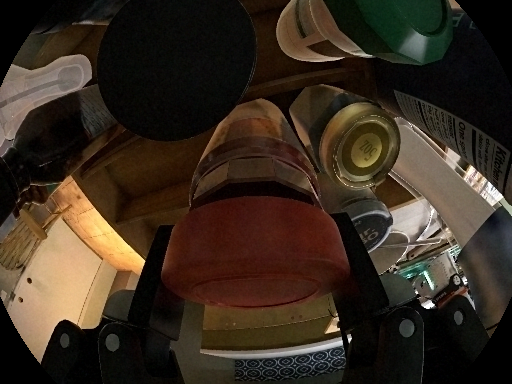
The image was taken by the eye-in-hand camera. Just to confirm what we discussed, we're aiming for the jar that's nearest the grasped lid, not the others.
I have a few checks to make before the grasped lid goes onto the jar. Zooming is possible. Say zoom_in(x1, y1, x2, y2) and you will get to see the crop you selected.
zoom_in(130, 70, 420, 360)
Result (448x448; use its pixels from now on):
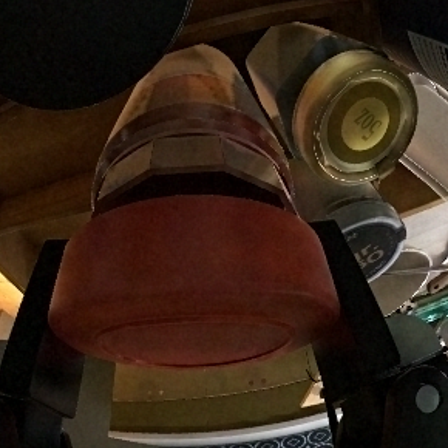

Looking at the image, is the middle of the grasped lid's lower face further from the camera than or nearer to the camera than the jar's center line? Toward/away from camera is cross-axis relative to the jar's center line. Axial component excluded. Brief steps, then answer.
Leading end at (193, 282), jar at (195, 257)
Gap along the axis ≈ 5.0 mm
Pushed straight on, it lands at (193, 264)
Its miss has a component of 6.1 px further from the camera
Scale that way ≈ 2.78 px/mm
Offset = 6.1 / 2.78 = 2.2 mm
=> Further

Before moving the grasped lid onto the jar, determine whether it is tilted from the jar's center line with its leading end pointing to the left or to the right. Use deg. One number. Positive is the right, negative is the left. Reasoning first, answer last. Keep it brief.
Leading end at (193, 282)
10 mm back along its center line: (195, 326)
If it were straight, that would be at (195, 323)
The difference has a component of 0.2 px to the right
At about 5.13 px/mm, that's 0.2 / 5.13 = 0.0 mm
Its tail end leans asin(0.0 / 10) = 0° that way
=> 0

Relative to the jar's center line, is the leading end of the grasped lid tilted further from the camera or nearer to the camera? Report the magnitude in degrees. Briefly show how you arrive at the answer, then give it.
If it were straight, the grasped lid would be seen about 55° from end-on
It's seen about 64° from end-on
Its tail end leans 64 - 55 = 9° further from the camera, so its leading end points nearer to the camera
=> Nearer, 9°
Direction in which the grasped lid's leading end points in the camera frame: [-0.03, -0.71, 0.70]
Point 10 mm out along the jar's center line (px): (196, 296)
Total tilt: 8°
